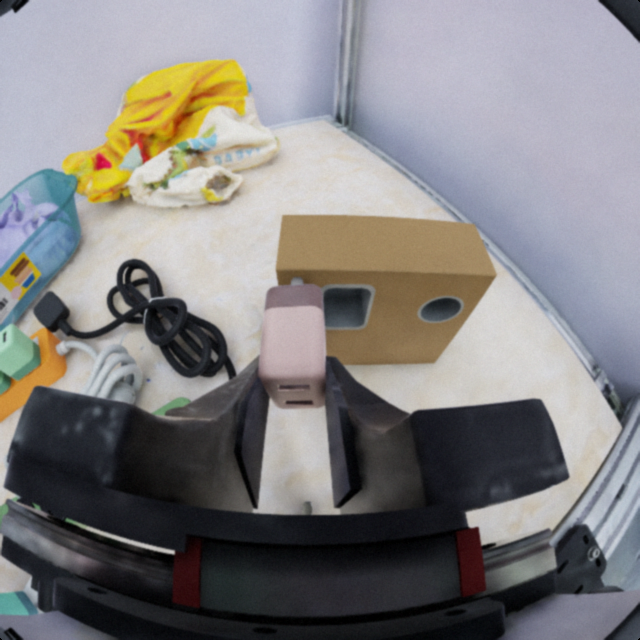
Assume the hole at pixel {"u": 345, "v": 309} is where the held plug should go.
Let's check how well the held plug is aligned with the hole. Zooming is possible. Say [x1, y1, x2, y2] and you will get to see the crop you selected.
[130, 170, 430, 470]
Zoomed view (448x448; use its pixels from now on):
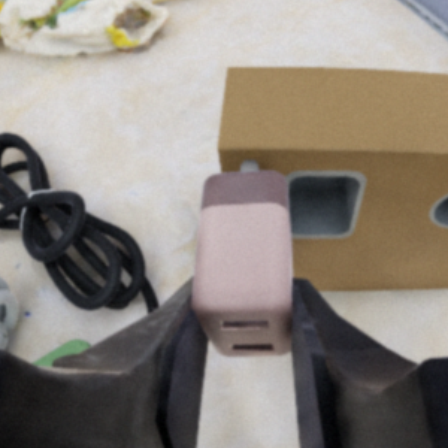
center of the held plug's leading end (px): (251, 172)
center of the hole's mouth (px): (321, 208)
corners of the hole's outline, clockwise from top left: (289, 176), (361, 176), (348, 234), (287, 234)
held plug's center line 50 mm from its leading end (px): (248, 300)
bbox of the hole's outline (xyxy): [287, 176, 361, 234]
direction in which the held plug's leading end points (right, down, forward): [-0.02, -0.82, 0.57]
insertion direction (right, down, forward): [0.00, -0.85, 0.53]
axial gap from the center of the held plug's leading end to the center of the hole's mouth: 1.9 mm
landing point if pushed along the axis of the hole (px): (252, 168)
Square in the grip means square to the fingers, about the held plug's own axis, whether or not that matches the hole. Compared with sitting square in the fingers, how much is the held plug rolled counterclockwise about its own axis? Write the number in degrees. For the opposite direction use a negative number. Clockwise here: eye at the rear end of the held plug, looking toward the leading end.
+5.4
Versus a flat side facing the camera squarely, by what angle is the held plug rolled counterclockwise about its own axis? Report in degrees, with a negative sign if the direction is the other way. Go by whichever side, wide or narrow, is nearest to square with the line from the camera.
+7.6
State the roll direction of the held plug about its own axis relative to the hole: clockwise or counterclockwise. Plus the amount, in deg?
counterclockwise, 3.7°
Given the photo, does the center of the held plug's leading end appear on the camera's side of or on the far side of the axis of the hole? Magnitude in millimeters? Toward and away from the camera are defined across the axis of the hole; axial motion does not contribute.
camera's side, 26.0 mm
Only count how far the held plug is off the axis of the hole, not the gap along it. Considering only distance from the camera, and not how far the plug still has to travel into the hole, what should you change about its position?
Move it farther from the camera
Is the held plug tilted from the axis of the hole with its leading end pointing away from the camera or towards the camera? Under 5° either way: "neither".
neither
